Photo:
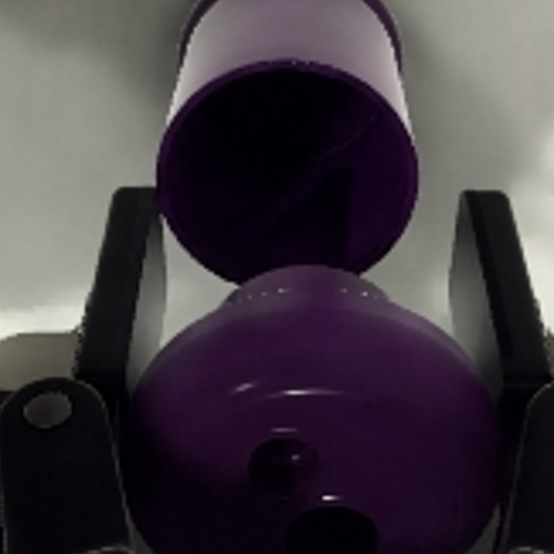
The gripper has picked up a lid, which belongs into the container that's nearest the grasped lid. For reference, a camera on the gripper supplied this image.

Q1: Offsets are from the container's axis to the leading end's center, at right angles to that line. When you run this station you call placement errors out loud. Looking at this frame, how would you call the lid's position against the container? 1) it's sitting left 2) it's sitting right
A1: 2

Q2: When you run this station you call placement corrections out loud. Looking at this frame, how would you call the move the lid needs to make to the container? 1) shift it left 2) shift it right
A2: 1

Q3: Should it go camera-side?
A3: Yes.

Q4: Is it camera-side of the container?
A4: No.

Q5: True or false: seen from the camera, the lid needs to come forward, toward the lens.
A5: True
